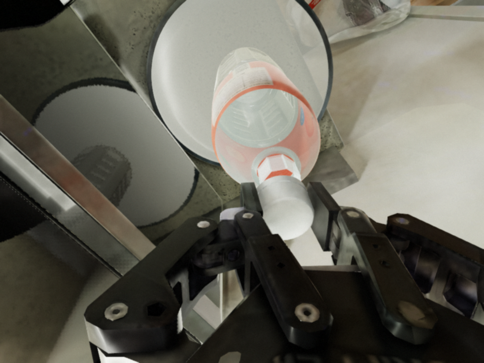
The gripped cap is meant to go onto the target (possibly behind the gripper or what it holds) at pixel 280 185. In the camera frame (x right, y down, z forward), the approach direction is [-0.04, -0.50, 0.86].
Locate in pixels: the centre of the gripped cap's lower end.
[279, 197]
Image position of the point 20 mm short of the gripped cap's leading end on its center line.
[286, 221]
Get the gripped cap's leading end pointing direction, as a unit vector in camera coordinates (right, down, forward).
[-0.07, -0.58, 0.81]
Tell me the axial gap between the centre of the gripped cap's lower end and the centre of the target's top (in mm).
8.6 mm
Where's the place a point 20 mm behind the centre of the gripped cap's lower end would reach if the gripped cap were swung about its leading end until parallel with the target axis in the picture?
[285, 218]
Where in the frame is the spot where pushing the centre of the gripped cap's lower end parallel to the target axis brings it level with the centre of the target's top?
[277, 189]
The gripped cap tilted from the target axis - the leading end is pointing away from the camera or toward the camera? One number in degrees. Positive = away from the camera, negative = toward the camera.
-6
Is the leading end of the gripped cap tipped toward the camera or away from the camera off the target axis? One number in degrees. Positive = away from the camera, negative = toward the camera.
-6
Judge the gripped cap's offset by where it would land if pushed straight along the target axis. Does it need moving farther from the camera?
No.
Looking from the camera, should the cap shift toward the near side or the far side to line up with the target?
Near side
